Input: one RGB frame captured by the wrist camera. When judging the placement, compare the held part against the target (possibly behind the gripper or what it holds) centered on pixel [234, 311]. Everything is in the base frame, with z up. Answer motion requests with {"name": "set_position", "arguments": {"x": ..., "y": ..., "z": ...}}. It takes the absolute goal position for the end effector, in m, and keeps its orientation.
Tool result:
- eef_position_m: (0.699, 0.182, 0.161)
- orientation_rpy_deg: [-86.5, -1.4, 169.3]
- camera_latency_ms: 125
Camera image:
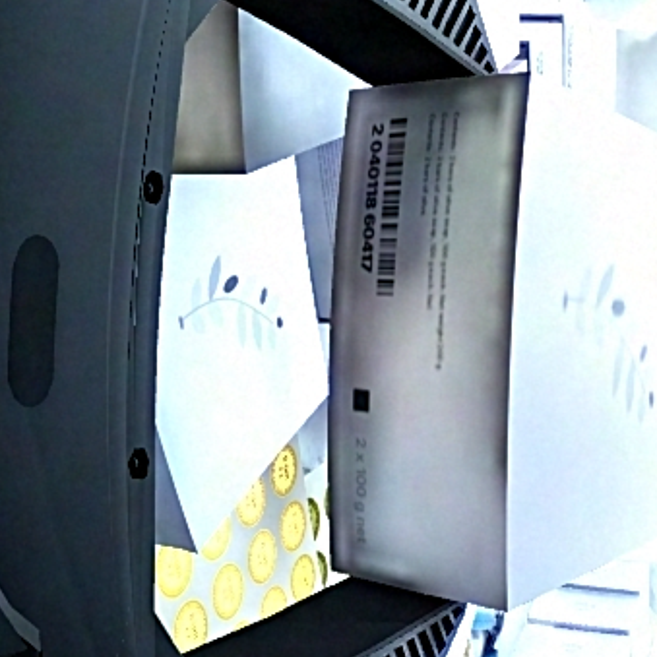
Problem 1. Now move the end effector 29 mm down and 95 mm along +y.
{"name": "set_position", "arguments": {"x": 0.699, "y": 0.277, "z": 0.132}}

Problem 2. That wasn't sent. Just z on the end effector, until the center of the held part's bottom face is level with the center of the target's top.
{"name": "set_position", "arguments": {"x": 0.699, "y": 0.182, "z": 0.091}}
